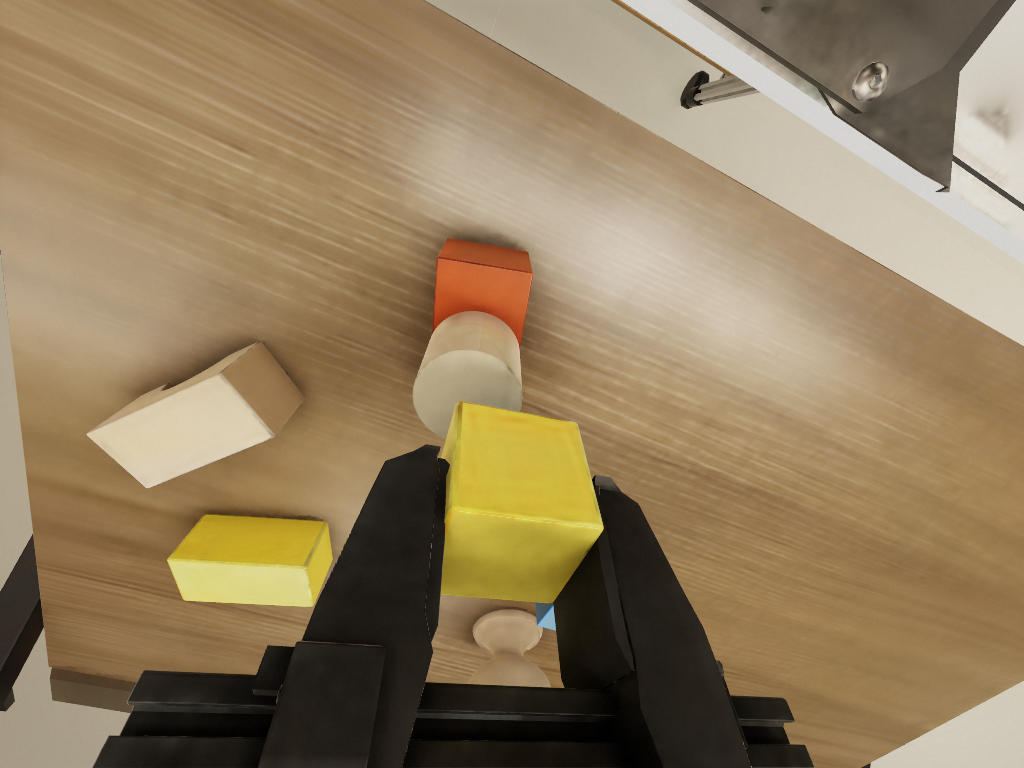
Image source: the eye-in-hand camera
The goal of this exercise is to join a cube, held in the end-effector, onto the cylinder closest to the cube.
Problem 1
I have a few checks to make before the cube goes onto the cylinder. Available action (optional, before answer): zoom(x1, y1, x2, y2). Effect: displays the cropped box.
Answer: zoom(370, 290, 680, 600)
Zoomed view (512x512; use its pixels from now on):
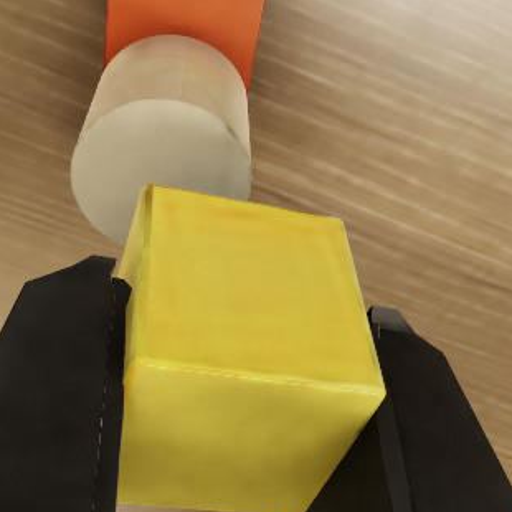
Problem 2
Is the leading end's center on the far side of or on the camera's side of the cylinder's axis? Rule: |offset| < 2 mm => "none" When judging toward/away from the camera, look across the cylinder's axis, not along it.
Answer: Far side
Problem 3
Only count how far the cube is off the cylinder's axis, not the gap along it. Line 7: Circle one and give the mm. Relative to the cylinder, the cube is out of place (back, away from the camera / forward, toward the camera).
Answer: Back, away from the camera, 6.2 mm
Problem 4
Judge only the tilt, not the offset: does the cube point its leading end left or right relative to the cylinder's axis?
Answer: Left
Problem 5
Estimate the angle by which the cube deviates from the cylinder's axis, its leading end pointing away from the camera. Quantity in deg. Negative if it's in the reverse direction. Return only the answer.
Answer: -8
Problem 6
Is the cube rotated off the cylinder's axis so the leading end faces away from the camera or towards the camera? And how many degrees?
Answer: 8° towards
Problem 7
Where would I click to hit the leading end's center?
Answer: [219, 270]
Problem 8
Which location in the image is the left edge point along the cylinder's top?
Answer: [69, 176]
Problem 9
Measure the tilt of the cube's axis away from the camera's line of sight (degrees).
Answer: 47
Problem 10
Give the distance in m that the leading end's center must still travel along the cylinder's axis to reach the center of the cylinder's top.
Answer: 0.0143 m
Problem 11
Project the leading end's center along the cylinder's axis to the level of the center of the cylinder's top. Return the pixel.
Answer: [219, 216]
